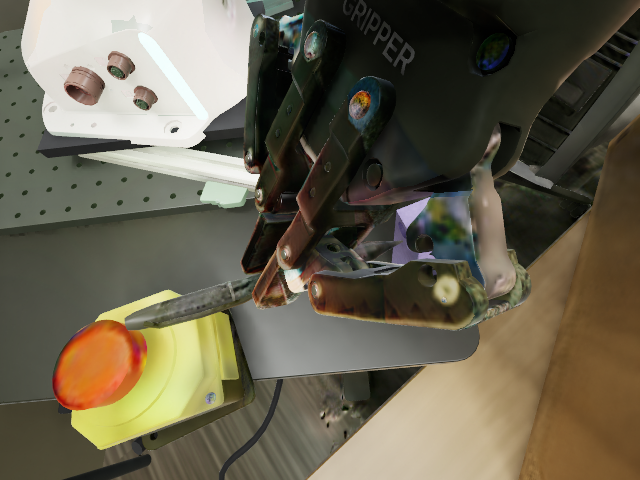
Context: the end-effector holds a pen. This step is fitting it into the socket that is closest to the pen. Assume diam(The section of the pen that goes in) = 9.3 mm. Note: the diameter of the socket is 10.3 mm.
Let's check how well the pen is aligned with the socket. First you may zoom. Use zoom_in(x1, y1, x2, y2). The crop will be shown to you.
zoom_in(330, 190, 430, 290)
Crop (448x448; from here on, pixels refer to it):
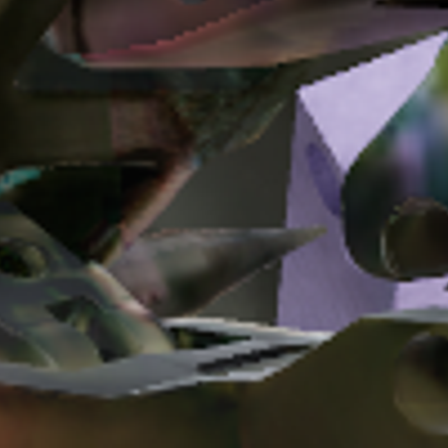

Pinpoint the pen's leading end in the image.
(323, 229)

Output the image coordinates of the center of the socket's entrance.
(324, 180)

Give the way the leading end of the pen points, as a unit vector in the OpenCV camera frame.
[0.90, -0.24, 0.36]

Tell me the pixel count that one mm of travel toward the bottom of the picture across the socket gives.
7.8

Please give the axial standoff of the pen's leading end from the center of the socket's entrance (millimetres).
2.8 mm

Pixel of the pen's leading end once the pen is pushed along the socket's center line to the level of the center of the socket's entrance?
(344, 221)

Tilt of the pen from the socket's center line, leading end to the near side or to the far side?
far side

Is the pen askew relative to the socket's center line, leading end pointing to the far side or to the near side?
far side

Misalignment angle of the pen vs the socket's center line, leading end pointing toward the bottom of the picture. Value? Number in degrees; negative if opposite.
5

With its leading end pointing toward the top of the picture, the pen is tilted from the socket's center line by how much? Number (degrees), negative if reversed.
-5

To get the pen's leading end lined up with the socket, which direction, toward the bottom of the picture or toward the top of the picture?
up

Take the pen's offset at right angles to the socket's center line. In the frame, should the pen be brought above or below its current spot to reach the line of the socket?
Above

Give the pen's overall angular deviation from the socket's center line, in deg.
20°
